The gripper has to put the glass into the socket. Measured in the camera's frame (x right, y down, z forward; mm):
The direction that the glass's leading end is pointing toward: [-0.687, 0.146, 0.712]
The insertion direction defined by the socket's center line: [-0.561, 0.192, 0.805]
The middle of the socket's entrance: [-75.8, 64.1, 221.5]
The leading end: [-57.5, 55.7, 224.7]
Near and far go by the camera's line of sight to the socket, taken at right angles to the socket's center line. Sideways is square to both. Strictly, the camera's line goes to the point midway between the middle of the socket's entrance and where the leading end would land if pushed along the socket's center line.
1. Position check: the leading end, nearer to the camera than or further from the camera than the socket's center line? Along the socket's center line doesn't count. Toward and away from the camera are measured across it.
further
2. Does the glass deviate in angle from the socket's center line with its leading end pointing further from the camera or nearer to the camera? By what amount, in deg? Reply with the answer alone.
9° nearer
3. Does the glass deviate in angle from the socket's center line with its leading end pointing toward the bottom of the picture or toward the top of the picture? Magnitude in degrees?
0°
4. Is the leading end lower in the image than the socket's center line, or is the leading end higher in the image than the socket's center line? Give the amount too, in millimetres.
10.3 mm higher
